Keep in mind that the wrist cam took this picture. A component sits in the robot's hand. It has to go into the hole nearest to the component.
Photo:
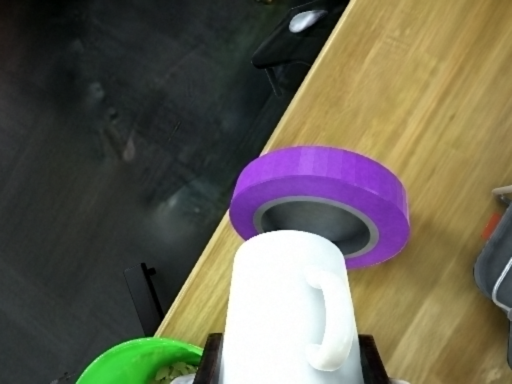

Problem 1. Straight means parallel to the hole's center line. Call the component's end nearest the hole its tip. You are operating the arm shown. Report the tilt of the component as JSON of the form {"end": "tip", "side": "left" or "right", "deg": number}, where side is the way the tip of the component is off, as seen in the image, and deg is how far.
{"end": "tip", "side": "left", "deg": 10}
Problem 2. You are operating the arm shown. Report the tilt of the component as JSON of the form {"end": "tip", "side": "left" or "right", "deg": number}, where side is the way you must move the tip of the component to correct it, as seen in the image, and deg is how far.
{"end": "tip", "side": "right", "deg": 10}
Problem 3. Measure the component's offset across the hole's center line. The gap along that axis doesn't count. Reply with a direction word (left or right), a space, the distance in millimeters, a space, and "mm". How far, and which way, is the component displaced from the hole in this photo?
left 13.2 mm
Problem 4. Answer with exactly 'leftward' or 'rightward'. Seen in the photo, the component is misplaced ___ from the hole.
leftward
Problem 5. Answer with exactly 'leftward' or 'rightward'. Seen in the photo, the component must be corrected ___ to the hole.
rightward
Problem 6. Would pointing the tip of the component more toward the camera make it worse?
No
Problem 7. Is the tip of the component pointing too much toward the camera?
No
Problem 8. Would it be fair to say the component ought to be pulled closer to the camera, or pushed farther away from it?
pulled
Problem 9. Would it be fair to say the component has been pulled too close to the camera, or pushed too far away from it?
pushed
